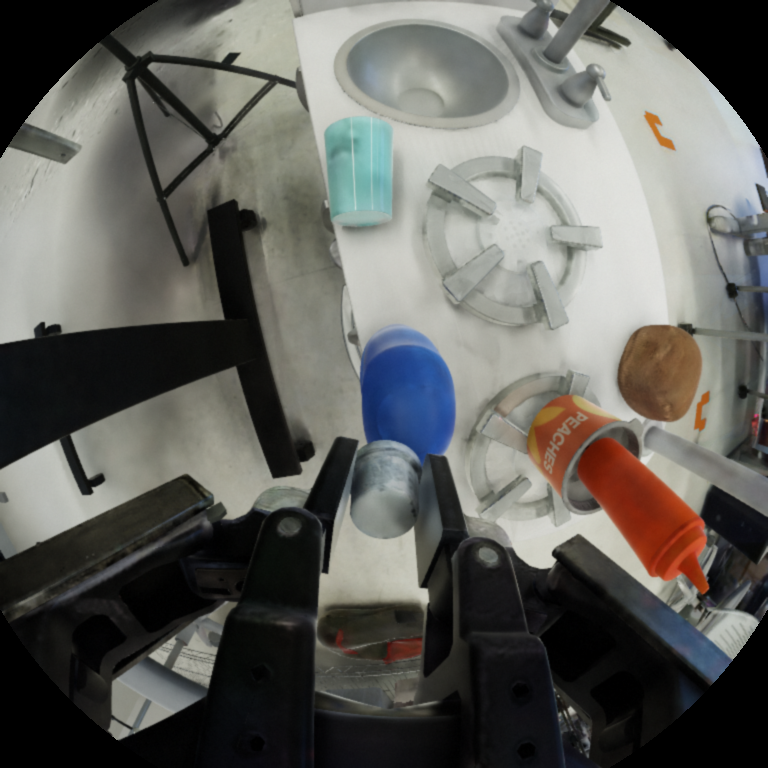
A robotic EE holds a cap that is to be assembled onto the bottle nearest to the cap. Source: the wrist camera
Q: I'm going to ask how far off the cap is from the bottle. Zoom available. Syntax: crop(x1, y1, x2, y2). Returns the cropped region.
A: crop(320, 370, 490, 540)
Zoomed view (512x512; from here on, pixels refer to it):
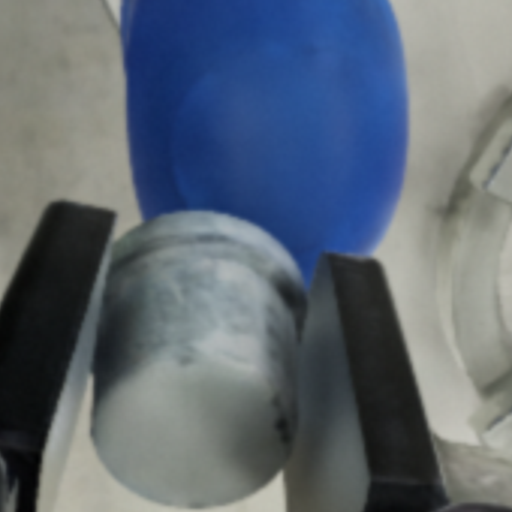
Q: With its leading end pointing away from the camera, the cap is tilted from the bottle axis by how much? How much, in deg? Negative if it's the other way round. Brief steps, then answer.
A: If it were straight, the cap would be seen about 28° from end-on
It's seen about 30° from end-on
Its rear end leans 30 - 28 = 2° away from the camera, so its leading end points towards the camera
So: -2
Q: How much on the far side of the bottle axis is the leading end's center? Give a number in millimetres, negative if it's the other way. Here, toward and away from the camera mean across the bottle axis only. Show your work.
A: Leading end at [196, 309], bottle at [282, 197]
Gap along the axis ≈ 9.9 mm
Pushed straight on, it lands at [195, 272]
Its miss has a component of 60.9 px away from the camera
Scale that way ≈ 7.38 px/mm
Offset = 60.9 / 7.38 = 8.3 mm
So: +8.3
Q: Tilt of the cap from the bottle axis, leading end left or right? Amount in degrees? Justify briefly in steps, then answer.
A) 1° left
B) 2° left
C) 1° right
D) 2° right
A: Leading end at [196, 309]
20 mm back along its center line: [193, 411]
If it were straight, that would be at [200, 405]
The difference has a component of 7.2 px left
At about 10.44 px/mm, that's 7.2 / 10.44 = 0.7 mm
Its rear end leans asin(0.7 / 20) = 2° that way, so its leading end points right
So: D
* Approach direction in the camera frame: [-0.01, -0.20, 0.98]
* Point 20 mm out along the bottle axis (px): [302, 268]
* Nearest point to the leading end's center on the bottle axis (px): [291, 229]
